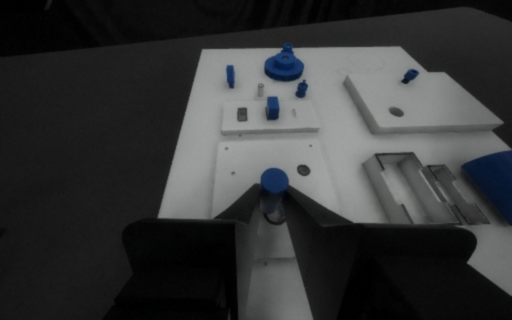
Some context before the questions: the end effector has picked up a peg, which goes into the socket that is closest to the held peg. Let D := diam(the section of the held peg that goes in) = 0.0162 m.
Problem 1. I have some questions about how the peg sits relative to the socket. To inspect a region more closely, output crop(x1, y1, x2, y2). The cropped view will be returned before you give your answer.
crop(230, 160, 330, 260)
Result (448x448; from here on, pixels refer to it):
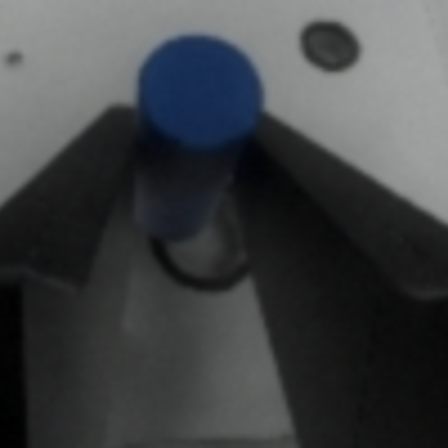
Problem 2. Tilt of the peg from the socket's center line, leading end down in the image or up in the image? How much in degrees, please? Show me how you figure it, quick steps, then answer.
Leading end at (172, 198)
30 mm back along its center line: (186, 142)
If it were straight, that would be at (187, 146)
The difference has a component of 4.2 px up in the image
At about 6.38 px/mm, that's 4.2 / 6.38 = 0.7 mm
Its top leans asin(0.7 / 30) = 1° that way, so its leading end points down in the image
=> Down, 1°
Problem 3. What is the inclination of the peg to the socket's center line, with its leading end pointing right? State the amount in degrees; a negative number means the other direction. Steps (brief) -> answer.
Leading end at (172, 198)
30 mm back along its center line: (186, 142)
If it were straight, that would be at (187, 146)
The difference has a component of 0.8 px left
At about 6.59 px/mm, that's 0.8 / 6.59 = 0.1 mm
Its top leans asin(0.1 / 30) = 0° that way
=> 0
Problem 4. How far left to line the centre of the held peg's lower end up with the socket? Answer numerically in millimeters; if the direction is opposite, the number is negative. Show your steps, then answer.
Leading end at (172, 198), socket at (205, 230)
Gap along the axis ≈ 3.4 mm
Pushed straight in, it lands at (170, 203)
Its miss has a component of 33.6 px left
Scale that way ≈ 5.22 px/mm
Offset = 33.6 / 5.22 = 6.4 mm
=> -6.4
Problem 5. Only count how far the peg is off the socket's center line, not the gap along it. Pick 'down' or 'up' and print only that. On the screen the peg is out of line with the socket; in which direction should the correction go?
down
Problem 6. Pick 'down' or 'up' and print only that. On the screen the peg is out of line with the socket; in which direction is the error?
up
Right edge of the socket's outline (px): (251, 230)
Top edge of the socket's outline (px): (203, 185)
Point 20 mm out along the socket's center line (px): (220, 203)
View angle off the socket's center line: 14°
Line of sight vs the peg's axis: 17°
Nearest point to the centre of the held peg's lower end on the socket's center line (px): (208, 226)
